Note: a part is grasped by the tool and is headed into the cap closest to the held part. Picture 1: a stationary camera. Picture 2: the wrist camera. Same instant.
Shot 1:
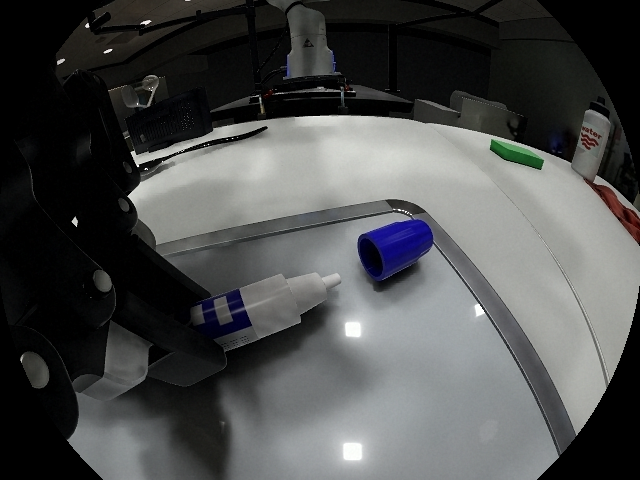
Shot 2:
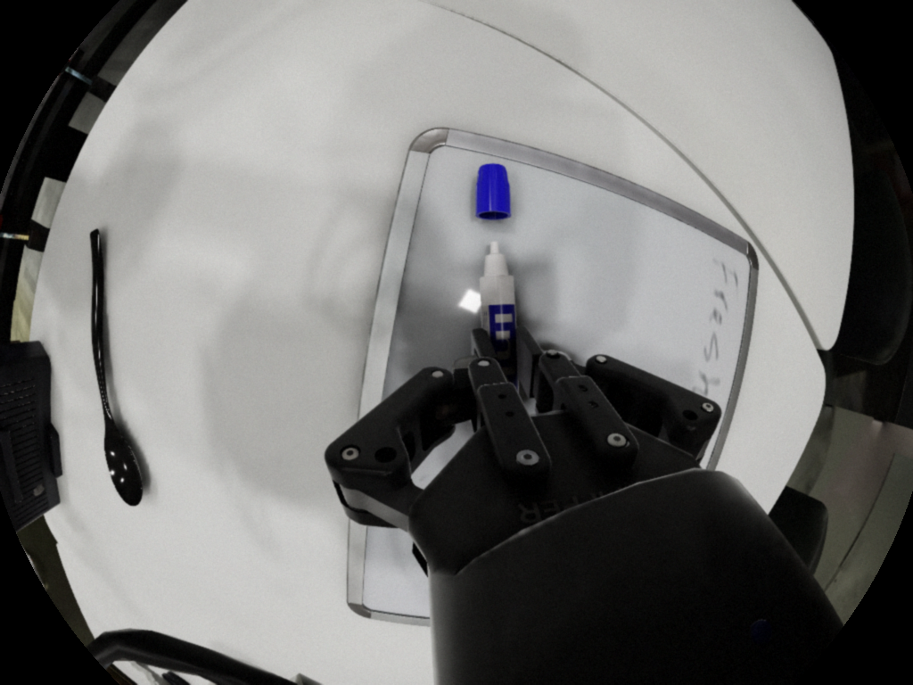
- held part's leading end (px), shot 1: (338, 278)
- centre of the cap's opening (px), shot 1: (370, 257)
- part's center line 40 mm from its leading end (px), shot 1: (228, 320)
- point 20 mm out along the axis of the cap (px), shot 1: (320, 278)
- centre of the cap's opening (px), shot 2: (493, 215)
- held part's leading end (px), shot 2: (494, 242)
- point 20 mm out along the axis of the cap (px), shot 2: (493, 253)
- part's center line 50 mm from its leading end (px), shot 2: (499, 339)
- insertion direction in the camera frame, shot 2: [0.00, -0.99, -0.12]
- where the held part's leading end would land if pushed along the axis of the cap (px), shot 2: (493, 217)
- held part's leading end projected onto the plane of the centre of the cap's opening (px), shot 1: (370, 264)
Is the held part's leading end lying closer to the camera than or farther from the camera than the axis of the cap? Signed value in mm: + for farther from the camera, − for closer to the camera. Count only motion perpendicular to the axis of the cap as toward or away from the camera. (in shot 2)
3.1
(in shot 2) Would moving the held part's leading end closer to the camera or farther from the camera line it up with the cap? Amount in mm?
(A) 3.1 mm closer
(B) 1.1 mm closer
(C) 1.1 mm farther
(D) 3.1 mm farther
A
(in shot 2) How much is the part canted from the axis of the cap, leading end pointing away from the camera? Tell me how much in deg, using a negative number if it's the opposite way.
2
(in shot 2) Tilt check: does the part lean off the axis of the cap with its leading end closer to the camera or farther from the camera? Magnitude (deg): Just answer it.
farther, 2°
